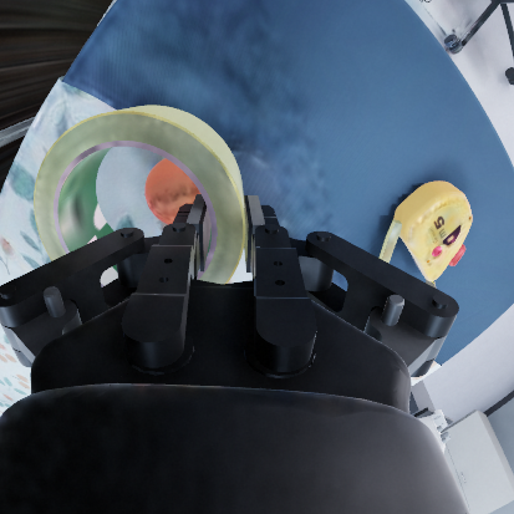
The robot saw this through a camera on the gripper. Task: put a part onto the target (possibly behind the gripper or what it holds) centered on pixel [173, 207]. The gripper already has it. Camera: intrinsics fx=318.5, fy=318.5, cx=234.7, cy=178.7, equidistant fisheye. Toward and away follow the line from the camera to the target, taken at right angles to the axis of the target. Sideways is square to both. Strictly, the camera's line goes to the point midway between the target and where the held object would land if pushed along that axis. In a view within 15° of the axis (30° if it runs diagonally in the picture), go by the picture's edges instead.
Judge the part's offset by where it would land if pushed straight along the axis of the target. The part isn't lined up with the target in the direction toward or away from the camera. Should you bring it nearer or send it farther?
Farther
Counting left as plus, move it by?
-13.9 mm
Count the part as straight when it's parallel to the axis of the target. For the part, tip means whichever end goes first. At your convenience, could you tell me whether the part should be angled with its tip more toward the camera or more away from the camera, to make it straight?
Toward
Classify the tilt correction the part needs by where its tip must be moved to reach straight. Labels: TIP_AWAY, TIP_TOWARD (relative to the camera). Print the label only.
TIP_TOWARD
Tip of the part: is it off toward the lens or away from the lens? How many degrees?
Away from the lens, 6.1°
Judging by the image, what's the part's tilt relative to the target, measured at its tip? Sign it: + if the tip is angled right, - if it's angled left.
2.7°
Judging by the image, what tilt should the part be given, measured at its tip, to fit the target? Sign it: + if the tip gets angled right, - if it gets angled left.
-2.7°
